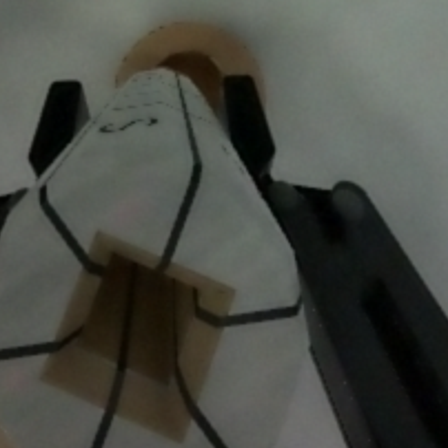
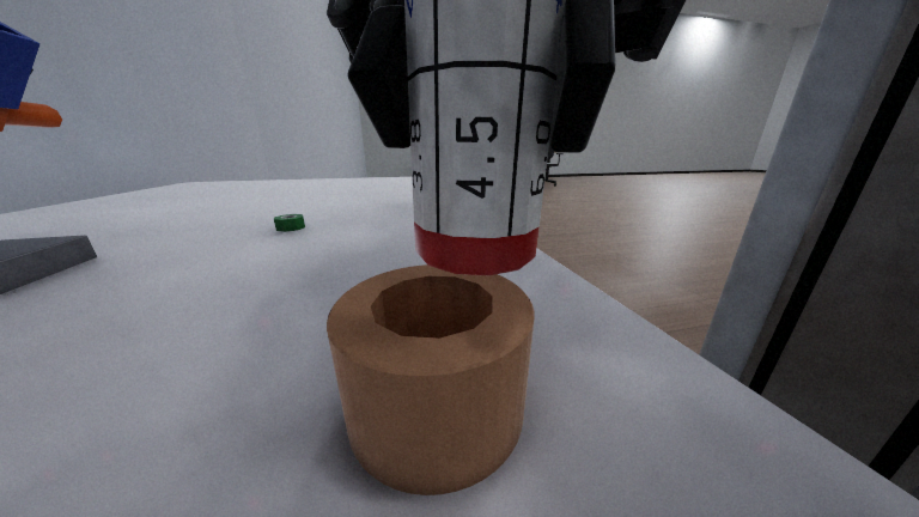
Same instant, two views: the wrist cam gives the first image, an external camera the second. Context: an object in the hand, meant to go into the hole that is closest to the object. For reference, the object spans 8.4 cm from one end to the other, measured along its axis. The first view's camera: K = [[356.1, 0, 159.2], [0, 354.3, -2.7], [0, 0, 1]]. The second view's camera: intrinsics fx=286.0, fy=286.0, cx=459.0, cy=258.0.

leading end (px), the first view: (158, 113)
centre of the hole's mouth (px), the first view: (189, 97)
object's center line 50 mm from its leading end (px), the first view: (152, 176)
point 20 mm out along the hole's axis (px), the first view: (195, 109)
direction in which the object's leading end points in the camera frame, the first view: [0.02, 0.09, 1.00]
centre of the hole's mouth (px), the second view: (433, 300)
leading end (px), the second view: (474, 253)
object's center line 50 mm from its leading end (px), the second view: (483, 19)
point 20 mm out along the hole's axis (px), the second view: (430, 232)
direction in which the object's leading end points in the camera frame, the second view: [-0.02, 0.93, 0.36]
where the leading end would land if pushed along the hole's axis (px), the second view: (474, 301)
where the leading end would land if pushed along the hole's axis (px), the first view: (158, 104)
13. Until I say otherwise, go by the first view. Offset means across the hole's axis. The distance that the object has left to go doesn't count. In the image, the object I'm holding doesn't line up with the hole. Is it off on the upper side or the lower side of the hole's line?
lower
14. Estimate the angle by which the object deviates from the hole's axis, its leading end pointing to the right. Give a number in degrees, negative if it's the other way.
+1
